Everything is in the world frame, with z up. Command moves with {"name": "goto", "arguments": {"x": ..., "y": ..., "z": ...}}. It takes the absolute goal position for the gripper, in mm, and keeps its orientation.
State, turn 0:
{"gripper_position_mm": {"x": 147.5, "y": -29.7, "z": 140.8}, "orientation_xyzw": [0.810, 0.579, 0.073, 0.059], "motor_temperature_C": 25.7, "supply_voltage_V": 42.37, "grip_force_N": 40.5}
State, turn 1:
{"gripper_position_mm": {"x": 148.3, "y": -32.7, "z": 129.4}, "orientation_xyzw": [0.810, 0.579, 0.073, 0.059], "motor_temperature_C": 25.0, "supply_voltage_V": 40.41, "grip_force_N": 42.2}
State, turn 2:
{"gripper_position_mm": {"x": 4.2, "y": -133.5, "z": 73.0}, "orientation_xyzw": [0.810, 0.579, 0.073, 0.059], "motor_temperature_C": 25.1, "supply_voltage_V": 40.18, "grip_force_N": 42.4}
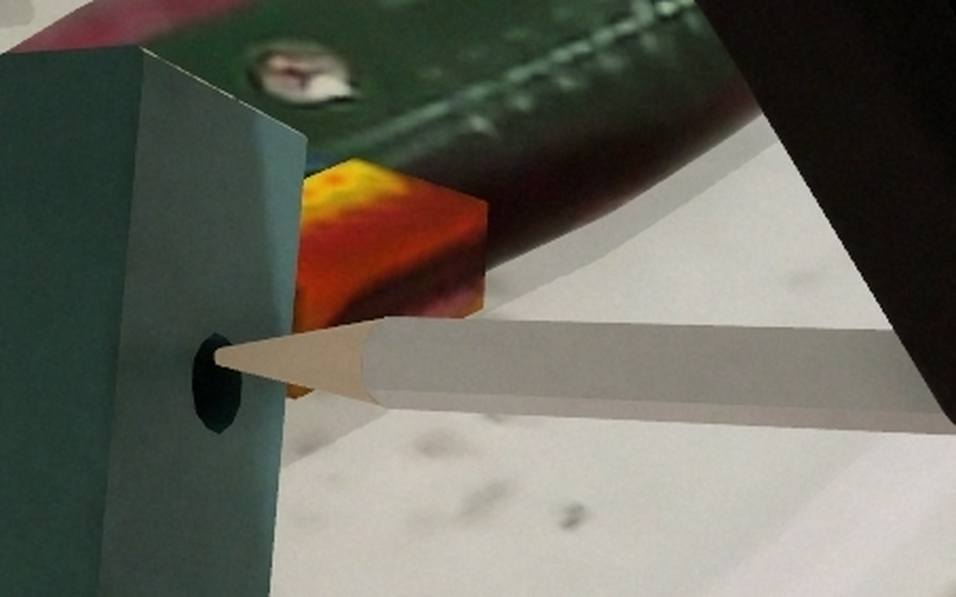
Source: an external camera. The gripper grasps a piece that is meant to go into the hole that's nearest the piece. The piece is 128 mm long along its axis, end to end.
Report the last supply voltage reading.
40.18 V
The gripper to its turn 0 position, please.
{"name": "goto", "arguments": {"x": 147.5, "y": -29.7, "z": 140.8}}
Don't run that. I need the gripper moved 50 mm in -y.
{"name": "goto", "arguments": {"x": 4.2, "y": -183.5, "z": 73.0}}
